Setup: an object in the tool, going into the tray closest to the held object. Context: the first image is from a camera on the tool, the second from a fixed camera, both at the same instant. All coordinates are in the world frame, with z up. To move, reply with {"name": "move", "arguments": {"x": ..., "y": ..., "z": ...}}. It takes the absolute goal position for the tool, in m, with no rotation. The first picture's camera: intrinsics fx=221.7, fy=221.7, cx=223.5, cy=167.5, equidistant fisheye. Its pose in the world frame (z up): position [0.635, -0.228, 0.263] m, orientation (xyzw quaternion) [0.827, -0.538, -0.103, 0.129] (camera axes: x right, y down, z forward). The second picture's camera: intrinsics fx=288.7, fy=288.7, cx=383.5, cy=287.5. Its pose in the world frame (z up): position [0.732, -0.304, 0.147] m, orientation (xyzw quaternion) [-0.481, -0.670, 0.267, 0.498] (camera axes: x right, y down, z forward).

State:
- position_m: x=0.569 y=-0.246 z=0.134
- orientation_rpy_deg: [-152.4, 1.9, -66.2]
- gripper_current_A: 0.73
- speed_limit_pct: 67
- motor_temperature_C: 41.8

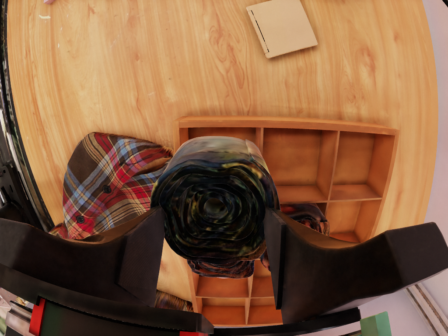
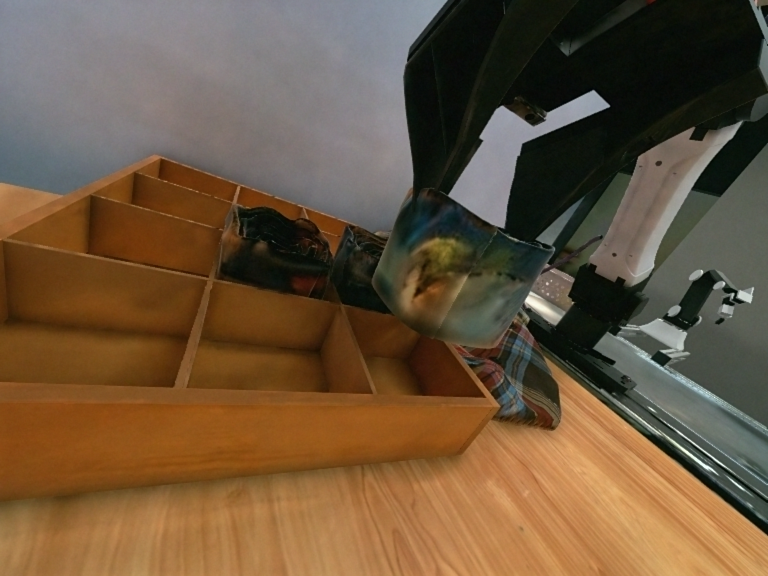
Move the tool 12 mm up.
{"name": "move", "arguments": {"x": 0.569, "y": -0.246, "z": 0.146}}
